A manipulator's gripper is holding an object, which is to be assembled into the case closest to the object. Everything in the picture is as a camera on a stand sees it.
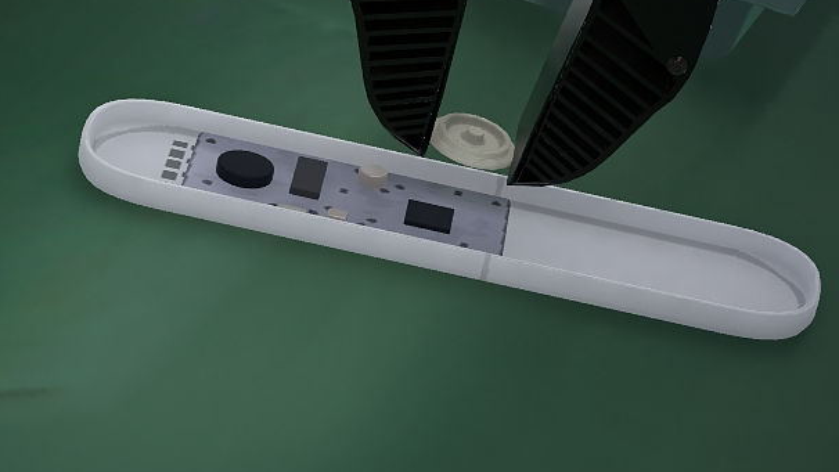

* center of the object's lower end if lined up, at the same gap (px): (464, 148)
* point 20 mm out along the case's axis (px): (471, 118)
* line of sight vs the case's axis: 63°
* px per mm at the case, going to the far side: 2.3
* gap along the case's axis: 13.2 mm
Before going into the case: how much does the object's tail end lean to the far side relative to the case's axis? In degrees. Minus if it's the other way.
-1
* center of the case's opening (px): (451, 205)
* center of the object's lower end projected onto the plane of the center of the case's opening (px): (457, 202)
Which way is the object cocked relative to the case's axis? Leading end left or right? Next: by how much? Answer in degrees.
6° left
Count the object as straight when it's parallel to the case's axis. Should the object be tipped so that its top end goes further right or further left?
left
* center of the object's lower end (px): (470, 145)
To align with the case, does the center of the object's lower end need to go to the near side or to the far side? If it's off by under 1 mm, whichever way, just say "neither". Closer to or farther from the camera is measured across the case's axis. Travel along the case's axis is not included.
near side
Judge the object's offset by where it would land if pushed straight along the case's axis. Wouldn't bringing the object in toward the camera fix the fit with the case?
Yes
